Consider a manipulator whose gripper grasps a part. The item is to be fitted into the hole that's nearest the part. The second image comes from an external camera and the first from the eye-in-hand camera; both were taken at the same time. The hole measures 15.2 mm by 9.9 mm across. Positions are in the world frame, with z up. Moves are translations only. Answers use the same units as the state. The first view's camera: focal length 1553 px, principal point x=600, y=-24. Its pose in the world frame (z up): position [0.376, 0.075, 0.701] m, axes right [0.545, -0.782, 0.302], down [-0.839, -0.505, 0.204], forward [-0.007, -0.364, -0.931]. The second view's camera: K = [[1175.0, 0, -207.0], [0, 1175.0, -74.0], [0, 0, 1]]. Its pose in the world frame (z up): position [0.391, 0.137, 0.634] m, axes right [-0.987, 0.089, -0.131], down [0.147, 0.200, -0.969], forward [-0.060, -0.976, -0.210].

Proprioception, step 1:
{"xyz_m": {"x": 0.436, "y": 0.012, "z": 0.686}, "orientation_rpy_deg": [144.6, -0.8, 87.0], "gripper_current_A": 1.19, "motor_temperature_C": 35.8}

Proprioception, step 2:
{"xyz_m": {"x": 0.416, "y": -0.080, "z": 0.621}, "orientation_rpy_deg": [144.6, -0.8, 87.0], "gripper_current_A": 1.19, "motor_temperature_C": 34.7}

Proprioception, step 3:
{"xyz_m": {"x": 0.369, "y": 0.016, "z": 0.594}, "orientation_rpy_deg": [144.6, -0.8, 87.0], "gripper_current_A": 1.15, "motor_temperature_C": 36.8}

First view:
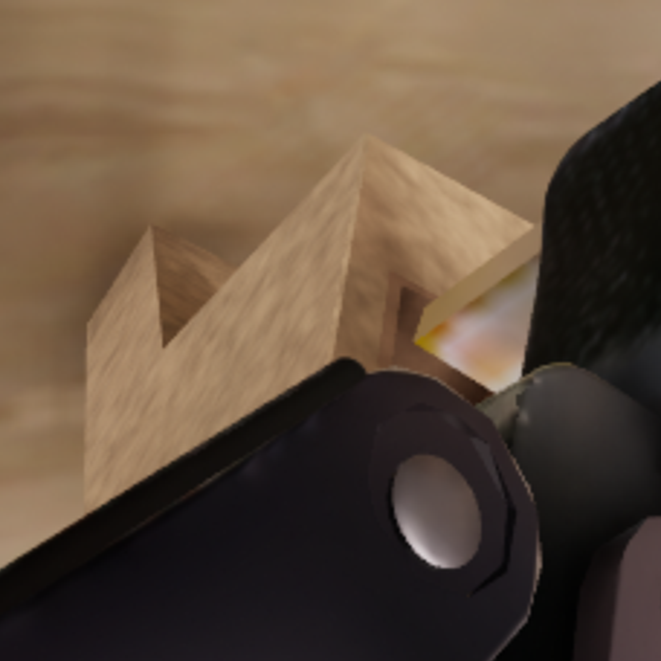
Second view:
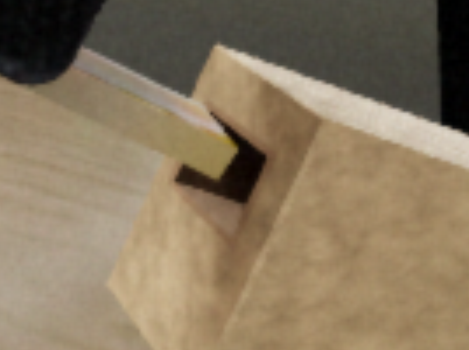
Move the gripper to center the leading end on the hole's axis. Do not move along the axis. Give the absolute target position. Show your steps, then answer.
Now at {"x": 0.369, "y": 0.016, "z": 0.594}
Move by {"x": 0.002, "y": -0.003, "z": -0.003}
x: 0.369 + 0.002 = 0.371
y: 0.016 - 0.003 = 0.013
z: 0.594 - 0.003 = 0.591
=> {"x": 0.371, "y": 0.013, "z": 0.591}

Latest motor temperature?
36.8 C

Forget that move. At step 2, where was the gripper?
{"x": 0.416, "y": -0.080, "z": 0.621}
